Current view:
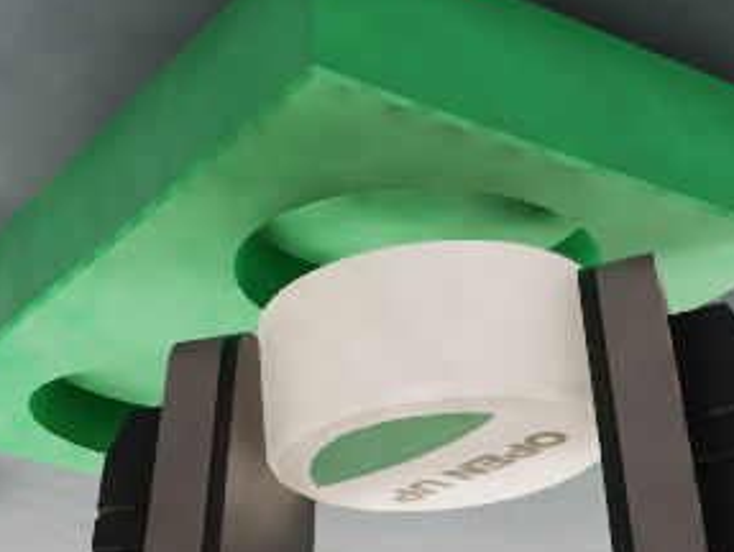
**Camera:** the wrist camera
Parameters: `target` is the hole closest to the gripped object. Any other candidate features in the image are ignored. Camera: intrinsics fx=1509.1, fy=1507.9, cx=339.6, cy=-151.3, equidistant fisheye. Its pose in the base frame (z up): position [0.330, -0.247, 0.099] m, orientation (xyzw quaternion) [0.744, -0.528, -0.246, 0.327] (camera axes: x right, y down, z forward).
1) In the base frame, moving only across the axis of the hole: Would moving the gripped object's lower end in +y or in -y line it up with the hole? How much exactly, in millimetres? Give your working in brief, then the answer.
Move right ≈ -1.2 mm, along [0.37, -0.93, 0.00]
Move away from the camera ≈ 9.1 mm, along [-0.93, -0.37, 0.00]
y: -1.2 × -0.93 + 9.1 × -0.37 = -2.3 mm
So: 2.3 mm -y
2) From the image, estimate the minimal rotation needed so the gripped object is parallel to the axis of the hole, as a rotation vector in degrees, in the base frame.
[-4, -3, 0]
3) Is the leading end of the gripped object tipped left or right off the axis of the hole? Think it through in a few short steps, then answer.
Leading end at (430, 319)
10 mm back along its center line: (440, 419)
If it were straight, that would be at (431, 420)
The difference has a component of 9.0 px right
At about 11.29 px/mm, that's 9.0 / 11.29 = 0.8 mm
Its tail end leans asin(0.8 / 10) = 5° that way, so its leading end points left
So: Left
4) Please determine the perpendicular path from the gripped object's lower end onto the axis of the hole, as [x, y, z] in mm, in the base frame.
[-8.9, -2.3, 0.0]
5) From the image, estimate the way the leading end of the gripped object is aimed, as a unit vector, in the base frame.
[-0.05, 0.07, -1.00]
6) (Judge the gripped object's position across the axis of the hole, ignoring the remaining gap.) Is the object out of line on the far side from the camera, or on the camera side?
On the camera side, 9.1 mm.
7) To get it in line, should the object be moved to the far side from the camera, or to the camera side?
To the far side from the camera, 9.1 mm.
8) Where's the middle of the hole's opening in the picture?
(418, 275)
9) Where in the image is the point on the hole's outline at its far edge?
(419, 346)
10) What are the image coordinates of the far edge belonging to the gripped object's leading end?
(431, 384)
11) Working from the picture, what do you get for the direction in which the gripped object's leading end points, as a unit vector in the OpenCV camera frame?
[-0.06, -0.73, 0.68]
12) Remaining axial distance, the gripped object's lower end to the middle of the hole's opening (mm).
8.9 mm
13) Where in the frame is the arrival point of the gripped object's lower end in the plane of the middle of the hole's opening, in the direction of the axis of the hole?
(429, 234)
